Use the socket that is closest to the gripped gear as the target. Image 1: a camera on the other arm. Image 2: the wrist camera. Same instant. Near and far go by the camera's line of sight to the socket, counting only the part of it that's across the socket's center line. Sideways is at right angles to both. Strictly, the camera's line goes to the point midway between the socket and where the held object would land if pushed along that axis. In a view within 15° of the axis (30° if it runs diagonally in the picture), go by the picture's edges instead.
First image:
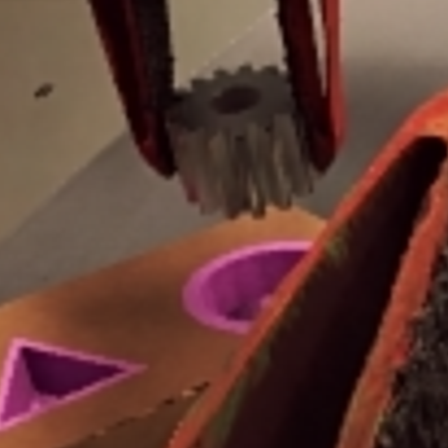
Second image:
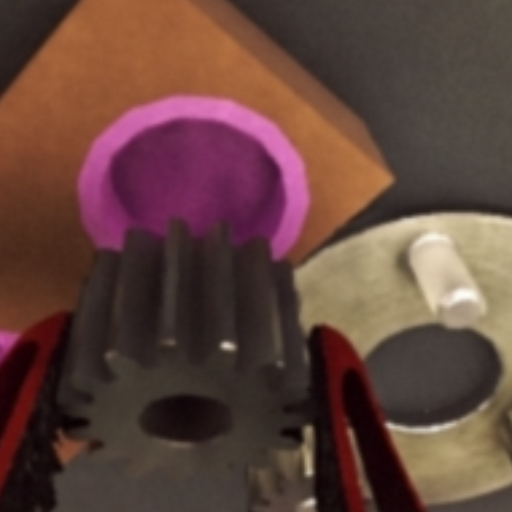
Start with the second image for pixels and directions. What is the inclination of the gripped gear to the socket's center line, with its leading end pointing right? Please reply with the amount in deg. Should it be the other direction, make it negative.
-1

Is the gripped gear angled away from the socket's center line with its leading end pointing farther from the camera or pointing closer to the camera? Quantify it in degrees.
closer, 11°

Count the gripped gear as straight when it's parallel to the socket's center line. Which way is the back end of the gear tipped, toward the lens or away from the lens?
Away from the lens

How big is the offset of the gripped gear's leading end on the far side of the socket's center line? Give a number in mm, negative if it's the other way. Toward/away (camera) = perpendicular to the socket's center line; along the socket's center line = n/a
-0.2
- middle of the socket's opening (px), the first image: [274, 283]
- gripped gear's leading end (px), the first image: [254, 178]
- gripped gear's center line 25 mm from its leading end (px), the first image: [235, 100]
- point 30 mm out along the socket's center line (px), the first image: [254, 188]
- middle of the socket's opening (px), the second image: [193, 202]
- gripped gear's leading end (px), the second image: [190, 293]
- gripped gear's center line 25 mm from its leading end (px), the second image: [187, 419]
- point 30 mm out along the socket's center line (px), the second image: [189, 283]
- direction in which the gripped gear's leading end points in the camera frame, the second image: [-0.01, -0.56, 0.83]
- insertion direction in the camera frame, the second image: [0.00, -0.40, 0.92]
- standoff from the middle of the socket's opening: 33.3 mm
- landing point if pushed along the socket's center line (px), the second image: [194, 201]
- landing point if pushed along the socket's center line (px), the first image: [275, 283]

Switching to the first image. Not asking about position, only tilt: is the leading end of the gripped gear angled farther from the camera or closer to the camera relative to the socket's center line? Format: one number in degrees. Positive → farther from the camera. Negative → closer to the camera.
10

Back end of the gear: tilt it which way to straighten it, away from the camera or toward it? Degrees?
Away from the camera, 10°
